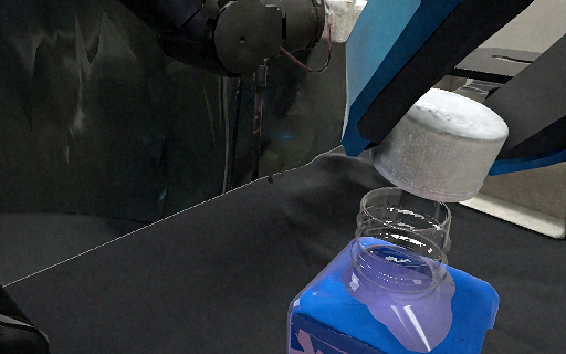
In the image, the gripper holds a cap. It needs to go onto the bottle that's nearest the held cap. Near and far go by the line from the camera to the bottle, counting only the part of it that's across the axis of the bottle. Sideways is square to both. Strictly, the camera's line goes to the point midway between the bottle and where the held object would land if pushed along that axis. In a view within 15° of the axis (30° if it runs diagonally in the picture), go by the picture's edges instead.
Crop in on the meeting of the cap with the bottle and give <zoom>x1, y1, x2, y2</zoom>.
<zoom>340, 50, 530, 240</zoom>
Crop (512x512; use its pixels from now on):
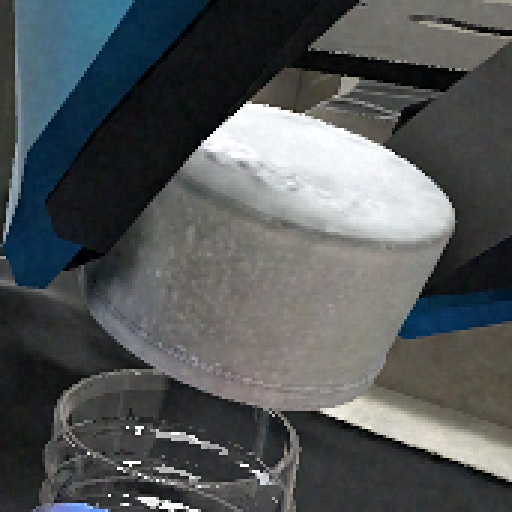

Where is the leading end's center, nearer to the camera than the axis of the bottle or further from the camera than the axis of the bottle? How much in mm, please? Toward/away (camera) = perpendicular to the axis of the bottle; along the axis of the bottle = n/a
2.0 mm further

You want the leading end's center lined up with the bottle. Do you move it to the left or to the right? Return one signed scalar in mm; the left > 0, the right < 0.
3.7

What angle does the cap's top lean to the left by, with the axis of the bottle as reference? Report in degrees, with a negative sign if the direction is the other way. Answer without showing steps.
-11

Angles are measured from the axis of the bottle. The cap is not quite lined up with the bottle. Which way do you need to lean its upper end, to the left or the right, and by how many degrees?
To the left, 11°

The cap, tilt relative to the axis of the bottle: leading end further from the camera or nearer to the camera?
Further

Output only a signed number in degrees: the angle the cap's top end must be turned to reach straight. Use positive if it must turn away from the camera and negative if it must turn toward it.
5
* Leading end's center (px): (223, 314)
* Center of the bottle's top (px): (174, 420)
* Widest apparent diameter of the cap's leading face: 313 px
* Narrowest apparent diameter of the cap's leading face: 143 px
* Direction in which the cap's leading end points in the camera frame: [-0.15, 0.80, 0.59]
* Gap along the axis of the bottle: 16.8 mm
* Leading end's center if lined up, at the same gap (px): (194, 316)
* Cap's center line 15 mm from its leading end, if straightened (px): (245, 212)
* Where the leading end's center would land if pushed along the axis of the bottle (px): (202, 418)
